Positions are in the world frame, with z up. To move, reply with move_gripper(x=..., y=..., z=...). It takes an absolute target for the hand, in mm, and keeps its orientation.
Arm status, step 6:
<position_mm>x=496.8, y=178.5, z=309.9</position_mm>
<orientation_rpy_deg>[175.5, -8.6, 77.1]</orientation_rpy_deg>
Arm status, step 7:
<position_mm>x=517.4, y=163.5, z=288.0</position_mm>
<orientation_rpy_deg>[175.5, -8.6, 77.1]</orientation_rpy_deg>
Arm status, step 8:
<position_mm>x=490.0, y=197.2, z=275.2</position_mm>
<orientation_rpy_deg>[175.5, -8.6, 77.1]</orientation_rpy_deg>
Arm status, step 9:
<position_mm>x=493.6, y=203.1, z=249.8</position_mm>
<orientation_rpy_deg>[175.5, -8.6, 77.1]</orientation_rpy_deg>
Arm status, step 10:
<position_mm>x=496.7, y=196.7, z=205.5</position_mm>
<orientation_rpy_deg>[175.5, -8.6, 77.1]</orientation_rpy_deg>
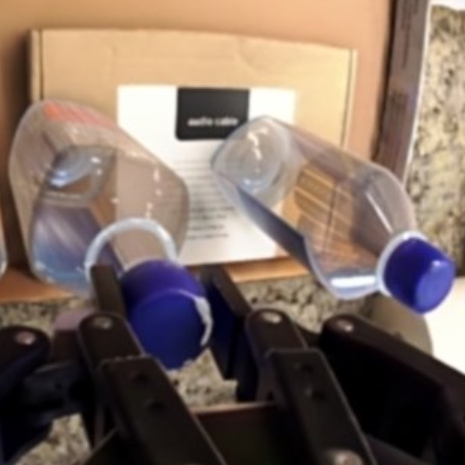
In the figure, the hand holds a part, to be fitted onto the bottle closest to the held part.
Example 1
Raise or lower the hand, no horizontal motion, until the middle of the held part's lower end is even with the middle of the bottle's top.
move_gripper(x=496.7, y=196.7, z=201.0)
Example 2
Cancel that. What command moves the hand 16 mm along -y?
move_gripper(x=496.7, y=180.7, z=205.5)
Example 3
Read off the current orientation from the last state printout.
[175.5, -8.6, 77.1]
